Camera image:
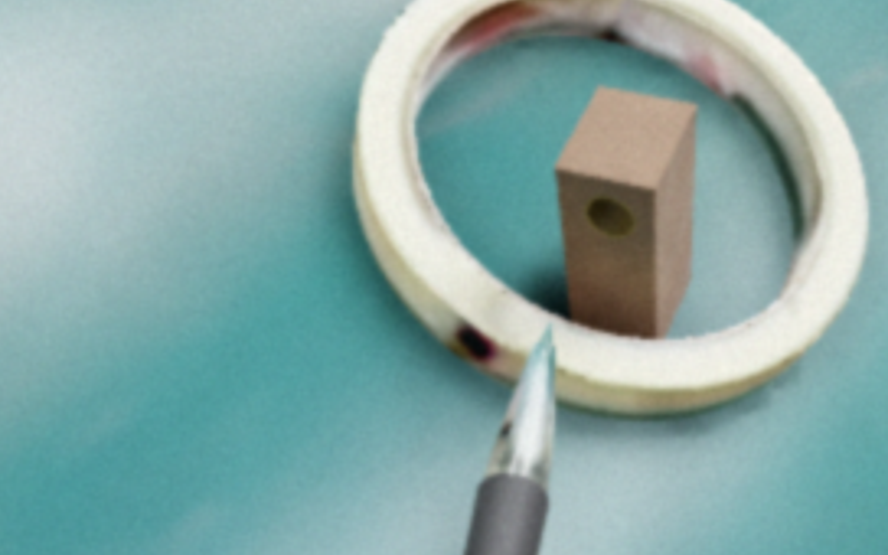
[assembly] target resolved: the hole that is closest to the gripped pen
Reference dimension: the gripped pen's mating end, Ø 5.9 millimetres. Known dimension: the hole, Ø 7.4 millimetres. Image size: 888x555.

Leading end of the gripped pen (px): (549, 324)
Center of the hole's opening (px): (609, 217)
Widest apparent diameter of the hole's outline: 50 px
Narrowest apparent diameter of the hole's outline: 33 px
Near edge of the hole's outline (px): (617, 202)
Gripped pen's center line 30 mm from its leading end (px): (509, 516)
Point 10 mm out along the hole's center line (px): (585, 265)
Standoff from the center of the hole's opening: 23.8 mm
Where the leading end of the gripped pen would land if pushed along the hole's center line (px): (611, 204)
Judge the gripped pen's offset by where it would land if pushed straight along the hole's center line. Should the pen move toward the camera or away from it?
away
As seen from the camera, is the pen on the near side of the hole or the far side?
near
